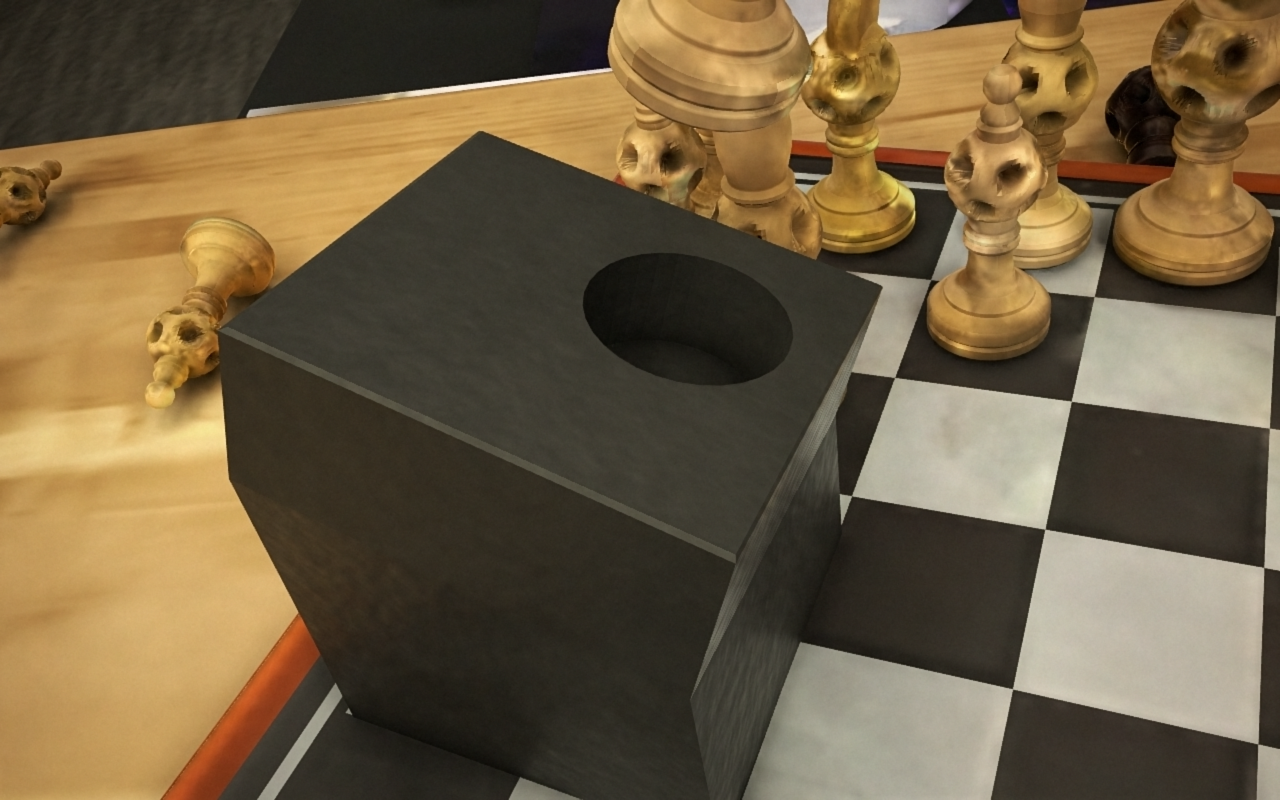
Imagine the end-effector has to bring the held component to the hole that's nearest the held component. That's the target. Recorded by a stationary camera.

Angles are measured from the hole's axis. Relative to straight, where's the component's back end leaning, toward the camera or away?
It's leaning toward the camera.
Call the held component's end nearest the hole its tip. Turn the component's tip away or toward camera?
toward
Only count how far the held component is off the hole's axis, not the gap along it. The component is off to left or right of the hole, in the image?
Left
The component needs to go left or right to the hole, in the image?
Right
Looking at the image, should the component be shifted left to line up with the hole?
No
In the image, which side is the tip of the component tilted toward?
Left
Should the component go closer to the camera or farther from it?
Closer
